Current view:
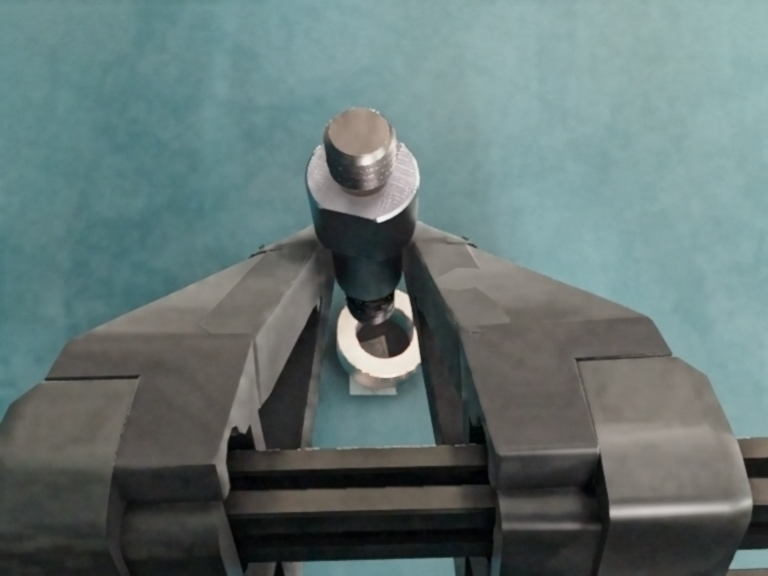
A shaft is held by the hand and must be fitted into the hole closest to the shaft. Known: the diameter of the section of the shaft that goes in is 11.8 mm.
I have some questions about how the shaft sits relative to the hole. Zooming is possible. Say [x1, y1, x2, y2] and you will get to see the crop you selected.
[190, 160, 410, 380]
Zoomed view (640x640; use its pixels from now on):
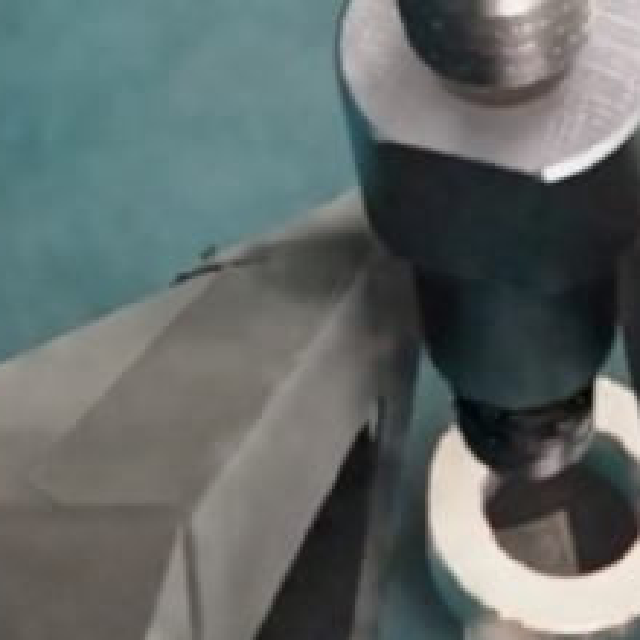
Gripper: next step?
Swing the shaft's rear end 4° to the right, pivoting on its lower end. Shift the shaft 4.1 mm to the right. Then slide it straight in.
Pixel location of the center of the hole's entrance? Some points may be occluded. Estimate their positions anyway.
[565, 498]
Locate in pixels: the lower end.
[527, 423]
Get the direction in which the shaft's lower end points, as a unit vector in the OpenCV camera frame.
[0.01, 0.44, 0.90]
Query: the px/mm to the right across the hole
11.1
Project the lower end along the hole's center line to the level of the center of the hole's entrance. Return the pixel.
[519, 497]
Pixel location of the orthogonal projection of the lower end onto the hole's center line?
[577, 424]
